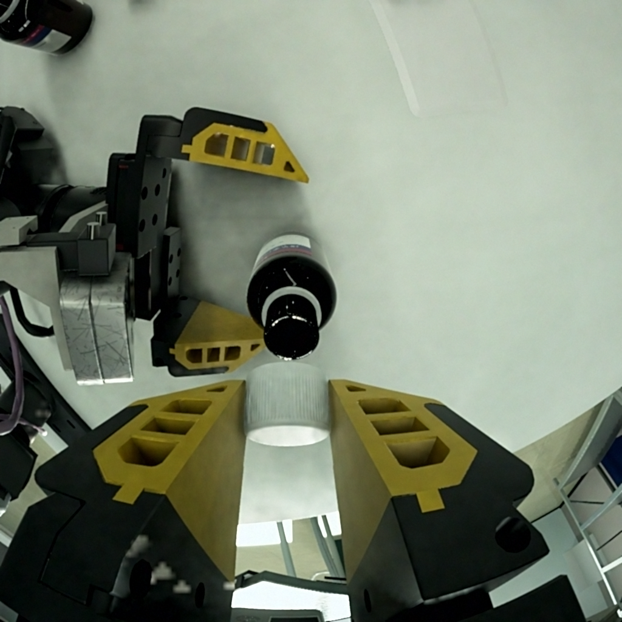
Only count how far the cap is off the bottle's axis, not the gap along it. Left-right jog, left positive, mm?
-1.6 mm
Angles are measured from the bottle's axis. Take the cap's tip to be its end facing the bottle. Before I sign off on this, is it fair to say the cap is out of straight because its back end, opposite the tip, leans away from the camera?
Yes
